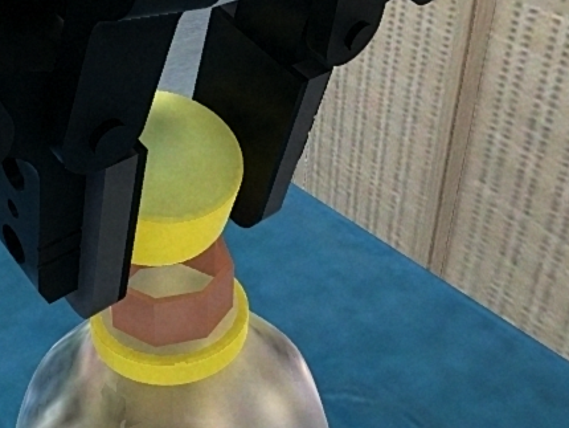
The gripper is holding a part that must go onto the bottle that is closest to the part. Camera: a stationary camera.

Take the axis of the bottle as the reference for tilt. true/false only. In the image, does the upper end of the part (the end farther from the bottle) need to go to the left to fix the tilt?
true
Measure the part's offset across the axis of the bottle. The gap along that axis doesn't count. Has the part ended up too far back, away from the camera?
Yes
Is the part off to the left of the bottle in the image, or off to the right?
It's off to the left.
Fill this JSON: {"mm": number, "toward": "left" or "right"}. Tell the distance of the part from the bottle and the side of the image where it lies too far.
{"mm": 3.4, "toward": "left"}
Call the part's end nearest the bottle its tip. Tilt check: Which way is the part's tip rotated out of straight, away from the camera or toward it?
The tip is rotated 18° away from the camera.
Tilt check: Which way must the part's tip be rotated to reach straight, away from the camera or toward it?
The tip must be rotated 18° toward the camera.
